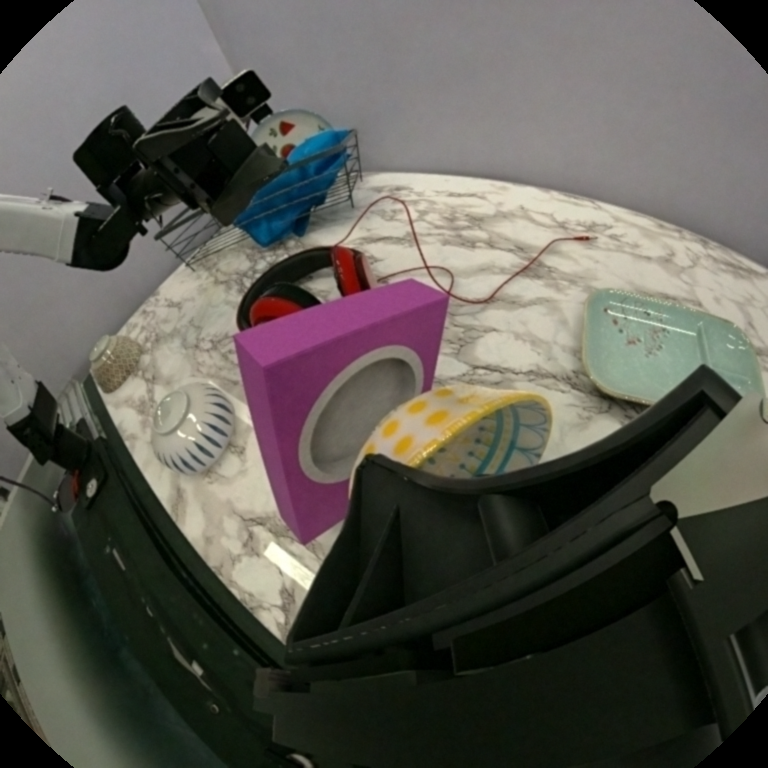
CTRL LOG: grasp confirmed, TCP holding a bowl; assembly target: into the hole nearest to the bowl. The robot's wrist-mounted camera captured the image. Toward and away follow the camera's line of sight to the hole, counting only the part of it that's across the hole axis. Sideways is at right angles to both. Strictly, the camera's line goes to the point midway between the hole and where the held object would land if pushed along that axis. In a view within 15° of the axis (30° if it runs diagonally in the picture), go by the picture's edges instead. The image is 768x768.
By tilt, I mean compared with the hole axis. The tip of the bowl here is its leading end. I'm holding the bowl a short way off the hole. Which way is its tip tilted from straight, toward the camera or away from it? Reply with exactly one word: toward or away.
away
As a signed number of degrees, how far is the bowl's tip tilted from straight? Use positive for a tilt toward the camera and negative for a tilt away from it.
-11°
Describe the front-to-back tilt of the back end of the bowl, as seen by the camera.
Leaning toward the camera
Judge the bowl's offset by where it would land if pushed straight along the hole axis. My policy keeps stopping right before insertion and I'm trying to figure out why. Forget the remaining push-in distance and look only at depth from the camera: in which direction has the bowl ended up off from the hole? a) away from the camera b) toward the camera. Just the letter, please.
a
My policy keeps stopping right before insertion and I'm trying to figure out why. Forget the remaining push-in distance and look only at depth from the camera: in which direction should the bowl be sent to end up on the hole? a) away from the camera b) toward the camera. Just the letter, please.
b
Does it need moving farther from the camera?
No.
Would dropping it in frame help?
Yes
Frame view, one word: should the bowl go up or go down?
down
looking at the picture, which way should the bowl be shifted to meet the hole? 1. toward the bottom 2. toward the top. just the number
1
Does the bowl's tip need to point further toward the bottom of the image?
Yes
